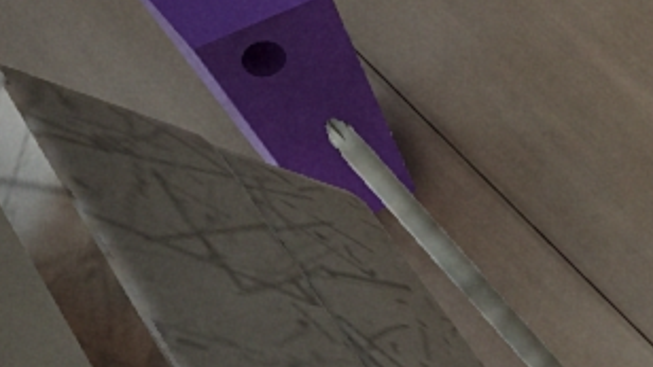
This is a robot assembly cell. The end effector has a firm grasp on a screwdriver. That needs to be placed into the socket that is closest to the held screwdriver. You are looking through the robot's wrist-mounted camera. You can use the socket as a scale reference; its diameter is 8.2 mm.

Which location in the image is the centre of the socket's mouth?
(264, 59)
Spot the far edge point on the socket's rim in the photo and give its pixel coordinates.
(276, 73)
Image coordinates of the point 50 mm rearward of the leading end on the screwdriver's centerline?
(492, 306)
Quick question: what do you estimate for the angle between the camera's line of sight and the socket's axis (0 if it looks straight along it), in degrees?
47°
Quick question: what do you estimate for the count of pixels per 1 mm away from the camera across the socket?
4.6
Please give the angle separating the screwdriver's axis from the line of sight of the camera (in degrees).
52°
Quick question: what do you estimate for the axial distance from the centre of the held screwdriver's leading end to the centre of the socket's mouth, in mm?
16.2 mm
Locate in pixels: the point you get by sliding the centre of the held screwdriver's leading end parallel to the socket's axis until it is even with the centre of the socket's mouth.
(277, 62)
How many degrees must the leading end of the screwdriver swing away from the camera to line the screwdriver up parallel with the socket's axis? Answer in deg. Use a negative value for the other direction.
1
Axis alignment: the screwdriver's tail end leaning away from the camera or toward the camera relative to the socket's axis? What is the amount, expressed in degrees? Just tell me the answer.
away, 1°
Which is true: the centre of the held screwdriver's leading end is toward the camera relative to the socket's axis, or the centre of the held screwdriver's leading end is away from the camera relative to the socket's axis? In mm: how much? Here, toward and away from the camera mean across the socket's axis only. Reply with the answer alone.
away, 2.1 mm
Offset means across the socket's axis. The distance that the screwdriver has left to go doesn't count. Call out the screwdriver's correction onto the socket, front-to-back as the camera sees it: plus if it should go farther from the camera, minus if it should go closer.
-2.1 mm
